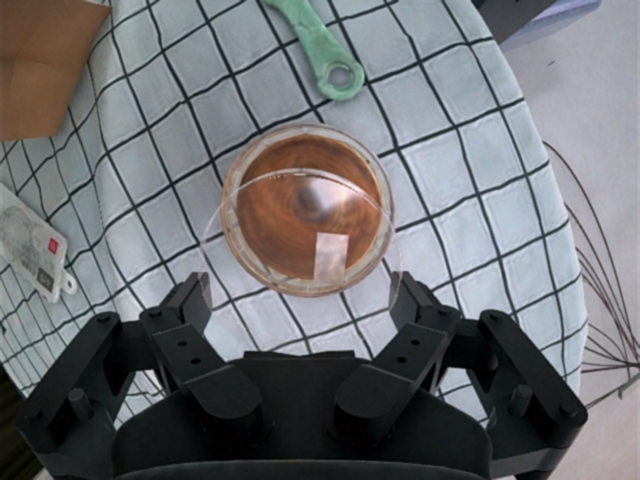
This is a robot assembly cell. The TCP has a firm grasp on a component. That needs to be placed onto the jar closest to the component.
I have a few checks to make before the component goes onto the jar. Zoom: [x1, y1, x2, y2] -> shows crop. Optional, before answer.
[160, 60, 540, 440]
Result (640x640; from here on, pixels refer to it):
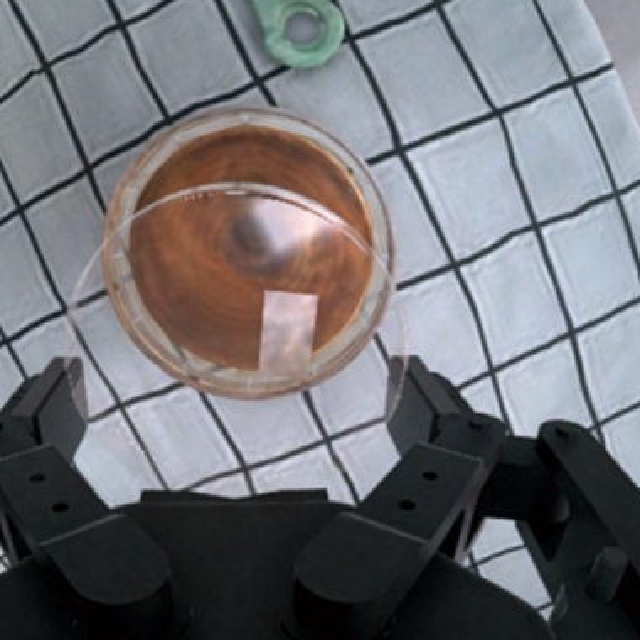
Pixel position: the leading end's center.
(236, 348)
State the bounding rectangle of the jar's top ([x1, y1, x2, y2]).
[101, 104, 398, 401]
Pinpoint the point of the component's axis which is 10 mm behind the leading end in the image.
(235, 365)
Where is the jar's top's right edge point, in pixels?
(399, 261)
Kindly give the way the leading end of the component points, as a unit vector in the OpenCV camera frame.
[-0.05, -0.33, 0.94]
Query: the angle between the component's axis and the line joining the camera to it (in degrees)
24 deg
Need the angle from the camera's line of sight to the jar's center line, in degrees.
11 deg
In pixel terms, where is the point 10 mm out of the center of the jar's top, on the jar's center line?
(238, 263)
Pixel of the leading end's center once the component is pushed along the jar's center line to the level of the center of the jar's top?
(242, 335)
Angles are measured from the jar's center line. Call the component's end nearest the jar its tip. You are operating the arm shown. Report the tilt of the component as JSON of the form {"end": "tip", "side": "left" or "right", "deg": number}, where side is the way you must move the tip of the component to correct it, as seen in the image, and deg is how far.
{"end": "tip", "side": "right", "deg": 8}
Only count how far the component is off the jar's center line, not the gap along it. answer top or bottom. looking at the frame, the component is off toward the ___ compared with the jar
bottom
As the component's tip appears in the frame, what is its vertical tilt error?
Tip tilted up
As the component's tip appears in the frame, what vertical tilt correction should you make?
Tip tilted down
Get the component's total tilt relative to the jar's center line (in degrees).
10 deg
